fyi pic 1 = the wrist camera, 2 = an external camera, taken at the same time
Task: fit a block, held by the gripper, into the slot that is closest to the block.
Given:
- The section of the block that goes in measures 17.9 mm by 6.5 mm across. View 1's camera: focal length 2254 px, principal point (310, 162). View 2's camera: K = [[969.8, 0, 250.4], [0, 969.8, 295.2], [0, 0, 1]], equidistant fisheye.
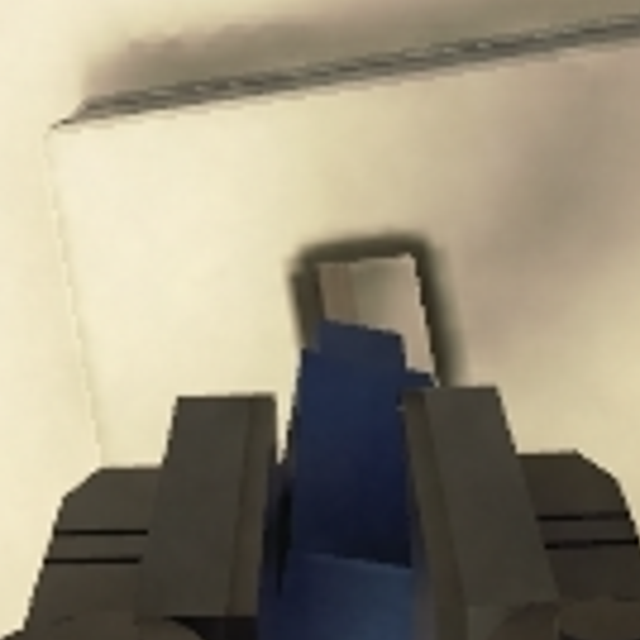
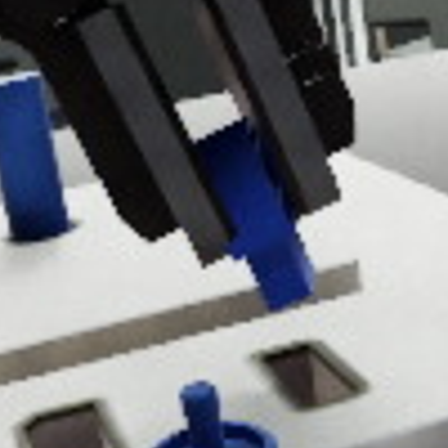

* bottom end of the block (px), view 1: (341, 432)
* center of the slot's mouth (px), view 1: (383, 383)
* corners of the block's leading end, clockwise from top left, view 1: (317, 318), (404, 330), (363, 542), (280, 530)
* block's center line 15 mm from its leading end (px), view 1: (344, 535)
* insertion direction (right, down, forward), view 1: [0.27, -0.16, 0.95]
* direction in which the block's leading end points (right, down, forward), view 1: [0.00, -0.35, 0.94]
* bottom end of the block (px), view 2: (294, 290)
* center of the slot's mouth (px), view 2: (306, 372)
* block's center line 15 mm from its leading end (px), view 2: (250, 197)
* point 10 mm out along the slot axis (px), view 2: (297, 311)
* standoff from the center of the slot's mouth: 13 mm
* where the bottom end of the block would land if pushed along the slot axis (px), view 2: (306, 371)
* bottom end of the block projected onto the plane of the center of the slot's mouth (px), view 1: (383, 386)
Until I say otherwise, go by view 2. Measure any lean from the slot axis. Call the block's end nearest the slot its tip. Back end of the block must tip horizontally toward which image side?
Right
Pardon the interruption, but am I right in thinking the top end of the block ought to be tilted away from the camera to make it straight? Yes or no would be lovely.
No
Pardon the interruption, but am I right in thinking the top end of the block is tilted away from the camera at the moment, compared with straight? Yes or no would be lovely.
Yes
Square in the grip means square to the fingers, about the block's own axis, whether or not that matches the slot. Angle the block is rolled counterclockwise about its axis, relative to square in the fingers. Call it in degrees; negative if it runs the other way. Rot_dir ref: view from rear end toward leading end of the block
-11
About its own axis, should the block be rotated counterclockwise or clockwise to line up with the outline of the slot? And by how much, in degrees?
20 deg counterclockwise
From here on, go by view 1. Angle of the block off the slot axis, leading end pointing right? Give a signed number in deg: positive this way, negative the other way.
-15
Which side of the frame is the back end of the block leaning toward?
Right
